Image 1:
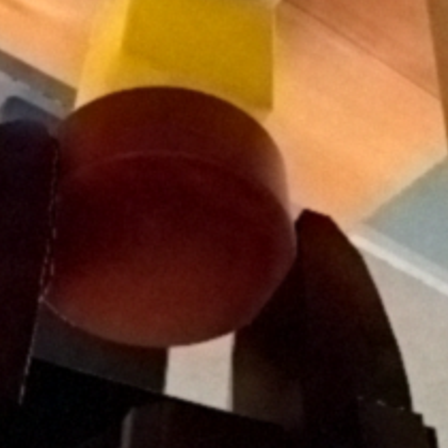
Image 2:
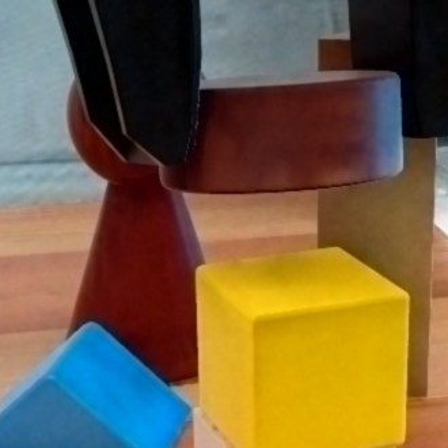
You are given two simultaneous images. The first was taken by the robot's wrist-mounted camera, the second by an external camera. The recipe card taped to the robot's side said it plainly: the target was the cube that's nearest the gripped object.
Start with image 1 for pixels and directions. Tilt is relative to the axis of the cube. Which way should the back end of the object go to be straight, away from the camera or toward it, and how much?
Away from the camera, 8 degrees.

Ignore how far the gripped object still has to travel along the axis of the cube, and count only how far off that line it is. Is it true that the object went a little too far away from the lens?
No

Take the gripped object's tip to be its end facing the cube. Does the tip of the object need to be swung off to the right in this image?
Yes.

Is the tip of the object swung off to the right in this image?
No.

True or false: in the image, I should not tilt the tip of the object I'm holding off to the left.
True
